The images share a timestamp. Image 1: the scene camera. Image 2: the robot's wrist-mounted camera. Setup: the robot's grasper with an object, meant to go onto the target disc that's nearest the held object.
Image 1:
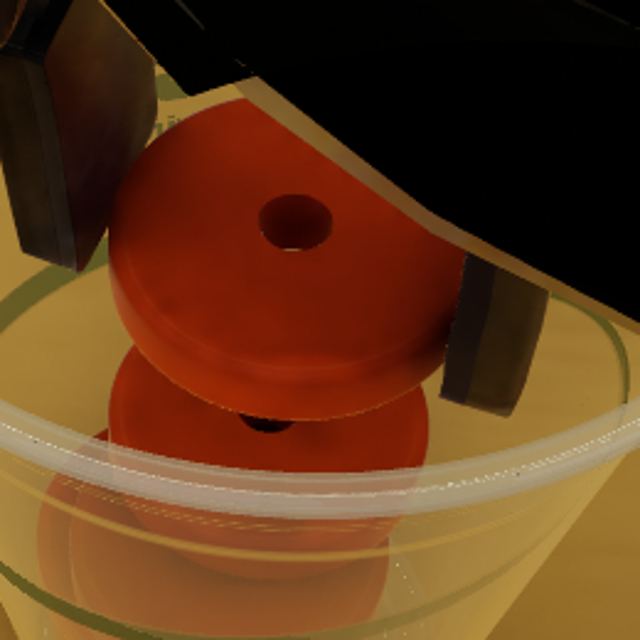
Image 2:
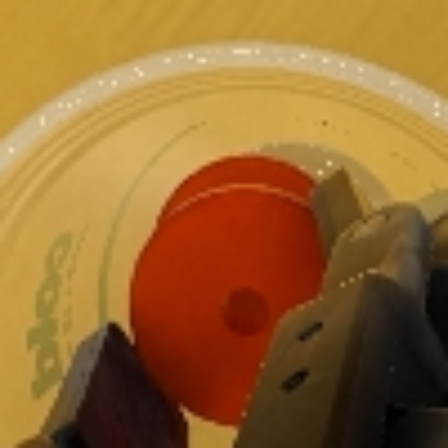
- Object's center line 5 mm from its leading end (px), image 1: (293, 247)
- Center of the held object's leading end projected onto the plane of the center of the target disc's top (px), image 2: (264, 264)
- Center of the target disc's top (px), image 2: (248, 256)
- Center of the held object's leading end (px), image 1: (290, 277)
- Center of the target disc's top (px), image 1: (268, 405)
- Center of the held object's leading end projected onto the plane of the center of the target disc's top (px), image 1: (272, 429)
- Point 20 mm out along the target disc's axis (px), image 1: (279, 301)
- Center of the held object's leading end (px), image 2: (250, 297)
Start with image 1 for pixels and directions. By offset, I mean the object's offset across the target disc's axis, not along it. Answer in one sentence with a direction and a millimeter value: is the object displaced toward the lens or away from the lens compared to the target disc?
It is displaced 3.2 mm toward the lens.
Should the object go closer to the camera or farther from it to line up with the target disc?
Farther
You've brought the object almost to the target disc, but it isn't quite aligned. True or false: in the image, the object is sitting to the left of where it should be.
False
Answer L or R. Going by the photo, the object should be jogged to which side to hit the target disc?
L
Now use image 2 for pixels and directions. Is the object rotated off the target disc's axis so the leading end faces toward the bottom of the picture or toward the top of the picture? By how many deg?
Up, 1°
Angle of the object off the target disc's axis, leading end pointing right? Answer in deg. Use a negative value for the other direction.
0
